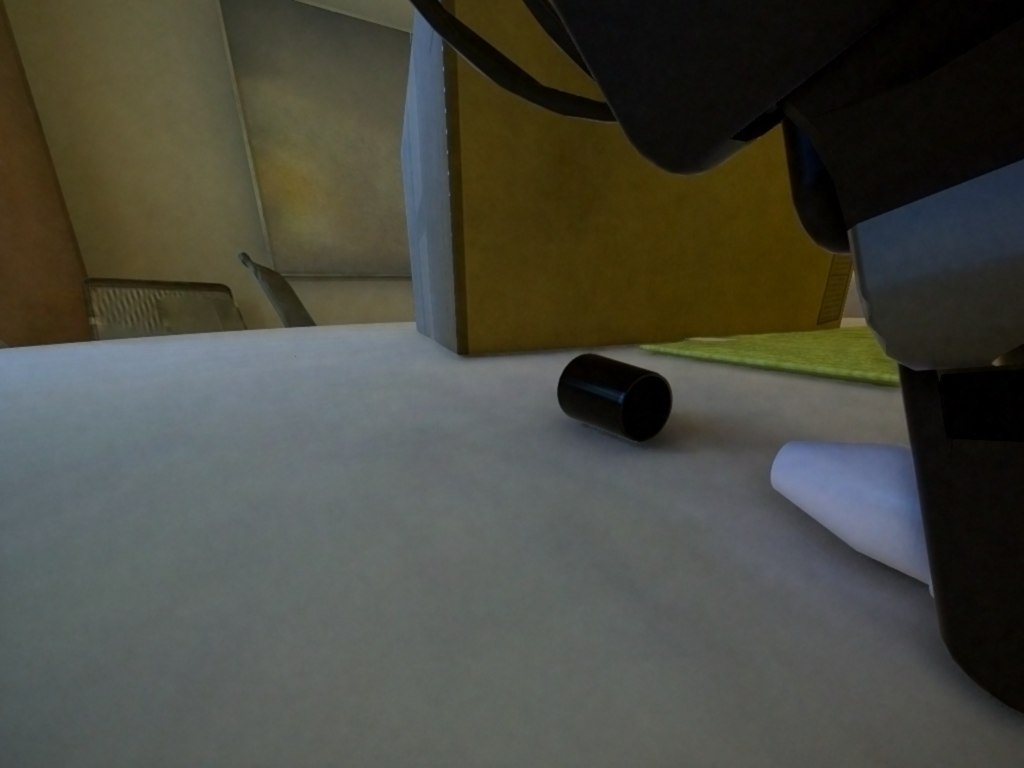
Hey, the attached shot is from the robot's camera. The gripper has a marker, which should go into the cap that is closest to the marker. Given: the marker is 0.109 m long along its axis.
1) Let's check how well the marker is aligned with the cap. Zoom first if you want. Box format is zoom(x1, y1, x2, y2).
zoom(520, 220, 910, 610)
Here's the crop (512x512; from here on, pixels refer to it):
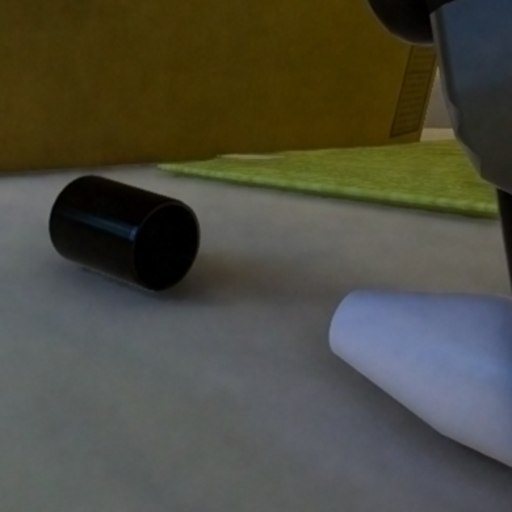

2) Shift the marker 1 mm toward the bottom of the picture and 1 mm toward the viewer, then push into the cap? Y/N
No. That move goes the wrong way. Move the marker 1 mm toward the top of the picture and 1 mm toward the viewer. Then guide it straight in.
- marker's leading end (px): [349, 322]
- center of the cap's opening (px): [166, 246]
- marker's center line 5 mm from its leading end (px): [405, 341]
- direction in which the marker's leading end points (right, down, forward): [-0.41, -0.18, 0.89]
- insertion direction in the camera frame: [-0.41, -0.20, 0.89]
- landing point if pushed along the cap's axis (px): [169, 256]
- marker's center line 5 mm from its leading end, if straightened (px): [405, 342]
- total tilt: 1°
